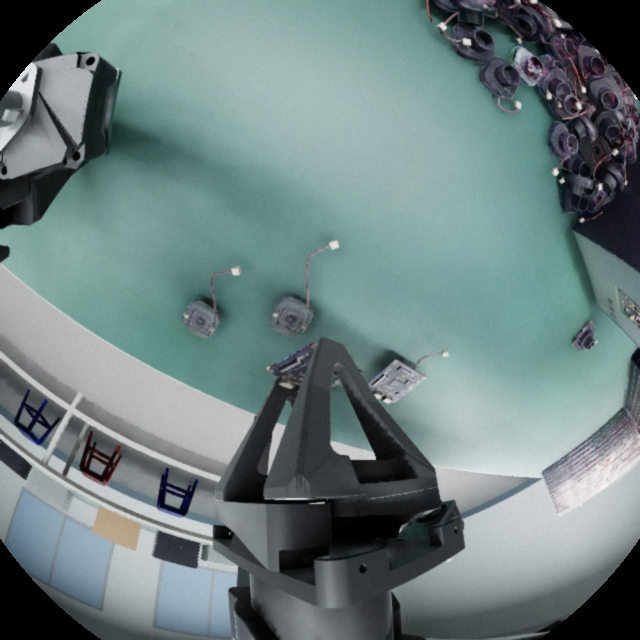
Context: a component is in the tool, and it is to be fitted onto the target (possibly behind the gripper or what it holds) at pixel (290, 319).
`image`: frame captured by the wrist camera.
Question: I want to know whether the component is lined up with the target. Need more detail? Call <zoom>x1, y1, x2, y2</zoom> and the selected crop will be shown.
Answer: <zoom>220, 260, 380, 420</zoom>
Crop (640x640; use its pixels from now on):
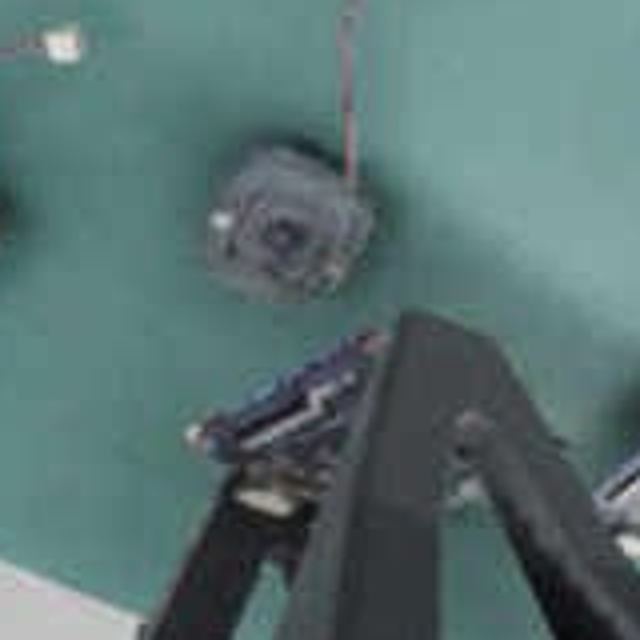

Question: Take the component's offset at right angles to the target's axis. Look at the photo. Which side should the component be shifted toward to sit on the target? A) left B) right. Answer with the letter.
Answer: A

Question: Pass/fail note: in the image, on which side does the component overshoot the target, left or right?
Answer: Right

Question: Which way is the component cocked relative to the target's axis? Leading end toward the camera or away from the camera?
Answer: Toward

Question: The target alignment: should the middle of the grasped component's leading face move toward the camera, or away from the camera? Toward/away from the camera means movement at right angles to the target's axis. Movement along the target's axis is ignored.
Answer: Toward

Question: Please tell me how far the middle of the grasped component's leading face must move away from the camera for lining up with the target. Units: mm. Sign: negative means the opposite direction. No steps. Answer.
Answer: -6.4

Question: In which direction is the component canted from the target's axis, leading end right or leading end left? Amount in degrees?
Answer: Right, 1°

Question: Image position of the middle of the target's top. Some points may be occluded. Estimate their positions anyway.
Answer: (282, 238)

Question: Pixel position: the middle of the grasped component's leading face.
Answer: (380, 439)

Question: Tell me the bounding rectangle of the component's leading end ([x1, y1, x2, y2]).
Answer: [183, 317, 576, 528]

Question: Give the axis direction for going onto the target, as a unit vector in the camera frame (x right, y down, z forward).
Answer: [-0.02, -0.58, 0.81]

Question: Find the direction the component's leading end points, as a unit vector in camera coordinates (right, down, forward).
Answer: [0.02, -0.74, 0.67]

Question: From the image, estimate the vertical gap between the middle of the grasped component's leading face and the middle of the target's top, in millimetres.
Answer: 36.4 mm

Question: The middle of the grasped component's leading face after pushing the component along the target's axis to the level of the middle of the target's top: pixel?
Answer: (378, 275)

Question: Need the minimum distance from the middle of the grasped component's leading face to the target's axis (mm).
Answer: 16.9 mm
